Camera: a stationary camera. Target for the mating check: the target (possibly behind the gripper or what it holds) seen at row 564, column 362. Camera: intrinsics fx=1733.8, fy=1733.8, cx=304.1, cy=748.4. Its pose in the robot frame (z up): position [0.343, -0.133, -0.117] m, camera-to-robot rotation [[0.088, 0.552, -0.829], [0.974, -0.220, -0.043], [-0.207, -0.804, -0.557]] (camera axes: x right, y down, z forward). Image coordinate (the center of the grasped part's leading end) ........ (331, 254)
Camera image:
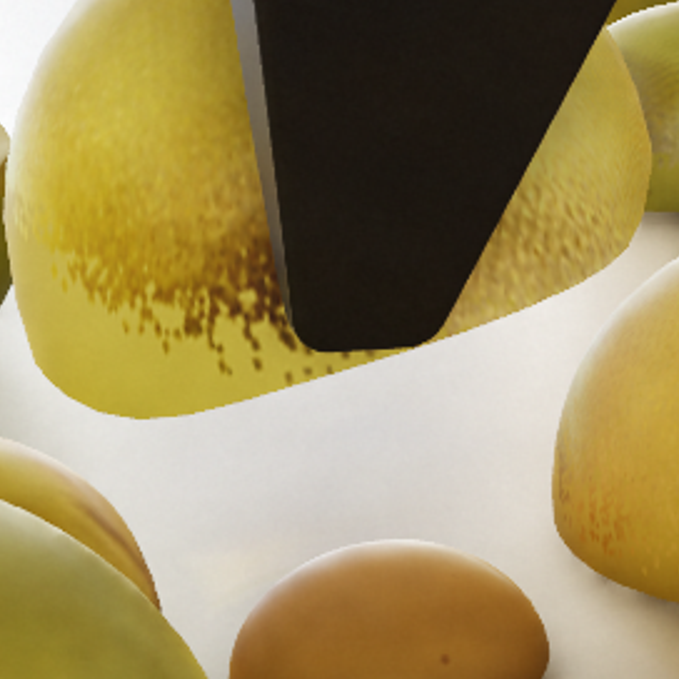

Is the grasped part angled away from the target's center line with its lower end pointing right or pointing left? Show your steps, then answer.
Lower end at (331, 254)
10 mm back along its center line: (301, 147)
If it were straight, that would be at (308, 145)
The difference has a component of 7.9 px left
At about 11.42 px/mm, that's 7.9 / 11.42 = 0.7 mm
Its top leans asin(0.7 / 10) = 4° that way, so its lower end points right
=> Right
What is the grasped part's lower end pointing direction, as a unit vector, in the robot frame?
[0.00, 0.07, -1.00]
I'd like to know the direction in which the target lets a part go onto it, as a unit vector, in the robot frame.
[0.00, 0.00, -1.00]
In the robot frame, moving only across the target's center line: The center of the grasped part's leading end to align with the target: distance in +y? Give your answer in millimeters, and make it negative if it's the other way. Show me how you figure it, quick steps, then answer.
Move right ≈ -3.2 mm, along [0.02, 1.00, 0.00]
Move away from the camera ≈ 2.7 mm, along [-1.00, 0.02, 0.00]
y: -3.2 × 1.0 + 2.7 × 0.02 = -3.1 mm
=> -3.1
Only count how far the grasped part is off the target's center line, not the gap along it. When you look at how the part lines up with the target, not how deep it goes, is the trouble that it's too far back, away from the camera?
No
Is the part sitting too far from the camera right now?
No
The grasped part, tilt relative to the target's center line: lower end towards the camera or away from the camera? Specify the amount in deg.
0°
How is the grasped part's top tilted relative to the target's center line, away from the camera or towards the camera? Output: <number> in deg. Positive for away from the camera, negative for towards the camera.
0
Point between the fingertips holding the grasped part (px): (289, 242)
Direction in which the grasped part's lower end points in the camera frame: [0.27, 0.79, 0.55]
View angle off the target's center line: 62°
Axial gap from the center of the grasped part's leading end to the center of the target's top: 33.3 mm
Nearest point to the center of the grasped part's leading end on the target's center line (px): (295, 253)
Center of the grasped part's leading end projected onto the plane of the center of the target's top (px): (396, 569)
